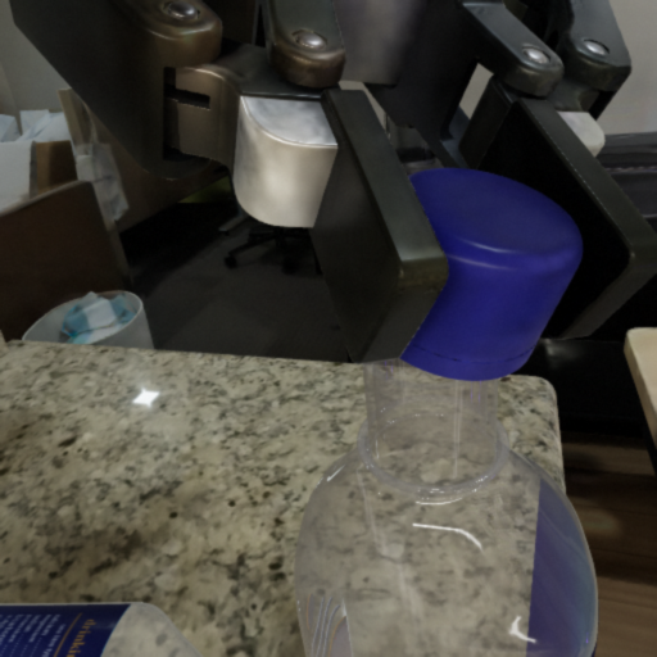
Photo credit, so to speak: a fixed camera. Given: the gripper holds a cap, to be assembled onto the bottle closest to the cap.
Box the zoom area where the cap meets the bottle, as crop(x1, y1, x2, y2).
crop(297, 160, 657, 520)
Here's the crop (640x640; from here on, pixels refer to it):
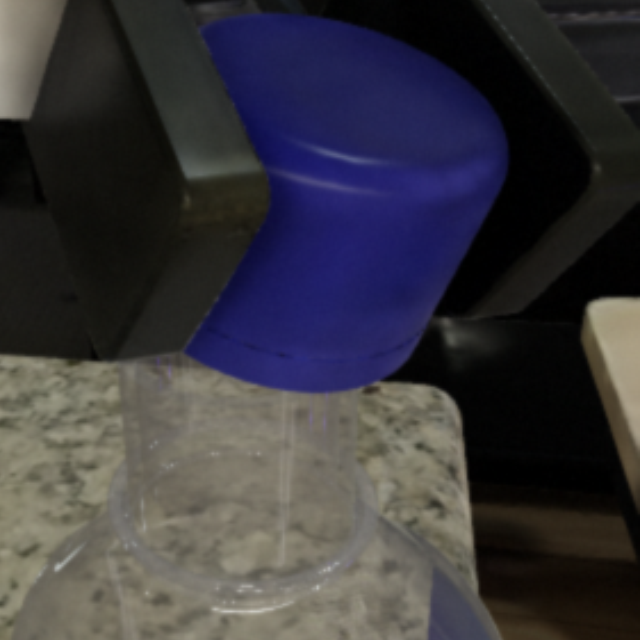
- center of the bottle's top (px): [234, 339]
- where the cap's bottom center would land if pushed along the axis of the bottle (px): [266, 354]
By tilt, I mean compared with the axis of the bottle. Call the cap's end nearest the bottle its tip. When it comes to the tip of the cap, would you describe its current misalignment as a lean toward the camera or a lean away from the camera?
Away
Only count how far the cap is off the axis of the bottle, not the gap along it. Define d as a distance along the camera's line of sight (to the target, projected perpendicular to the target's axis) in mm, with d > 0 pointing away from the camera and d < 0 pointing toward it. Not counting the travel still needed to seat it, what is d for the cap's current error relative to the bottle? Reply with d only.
-3
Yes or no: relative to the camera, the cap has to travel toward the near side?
No
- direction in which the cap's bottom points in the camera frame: [-0.14, 0.75, 0.65]
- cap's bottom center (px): [266, 283]
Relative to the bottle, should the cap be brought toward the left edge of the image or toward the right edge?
It should be brought toward the left edge.
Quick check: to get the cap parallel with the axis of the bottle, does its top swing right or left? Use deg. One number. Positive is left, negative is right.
16
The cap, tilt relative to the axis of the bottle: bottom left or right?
left
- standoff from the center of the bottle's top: 8 mm
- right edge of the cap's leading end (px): [416, 313]
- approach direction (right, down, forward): [0.10, 0.88, 0.46]
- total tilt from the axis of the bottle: 19°
